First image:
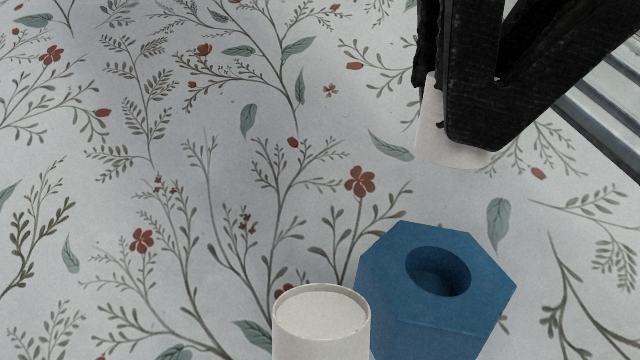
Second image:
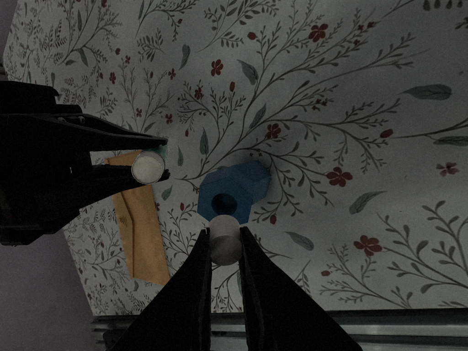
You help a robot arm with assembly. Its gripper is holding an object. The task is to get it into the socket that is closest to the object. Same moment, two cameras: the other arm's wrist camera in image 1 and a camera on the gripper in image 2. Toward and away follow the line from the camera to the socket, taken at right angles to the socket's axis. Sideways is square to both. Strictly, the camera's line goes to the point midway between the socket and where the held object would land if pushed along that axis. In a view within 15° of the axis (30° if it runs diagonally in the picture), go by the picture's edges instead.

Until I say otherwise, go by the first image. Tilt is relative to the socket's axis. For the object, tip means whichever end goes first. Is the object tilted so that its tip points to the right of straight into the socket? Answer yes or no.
yes

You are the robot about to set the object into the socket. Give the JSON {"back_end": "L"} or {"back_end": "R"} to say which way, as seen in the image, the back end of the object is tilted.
{"back_end": "L"}

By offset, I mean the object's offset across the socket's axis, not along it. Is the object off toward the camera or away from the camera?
away from the camera

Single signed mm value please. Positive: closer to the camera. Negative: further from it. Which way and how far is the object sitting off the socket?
-3.2

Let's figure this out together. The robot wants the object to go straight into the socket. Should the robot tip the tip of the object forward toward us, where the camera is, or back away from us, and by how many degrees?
Back away from us, 9 degrees.

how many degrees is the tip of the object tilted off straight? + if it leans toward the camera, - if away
+9°

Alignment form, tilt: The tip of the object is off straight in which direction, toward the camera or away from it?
The tip is off straight by 9° toward the camera.

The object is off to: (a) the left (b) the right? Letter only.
a

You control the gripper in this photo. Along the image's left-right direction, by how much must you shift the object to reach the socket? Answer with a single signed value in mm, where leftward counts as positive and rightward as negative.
-7.4 mm

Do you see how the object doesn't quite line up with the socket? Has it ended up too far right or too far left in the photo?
It's ended up too far left.
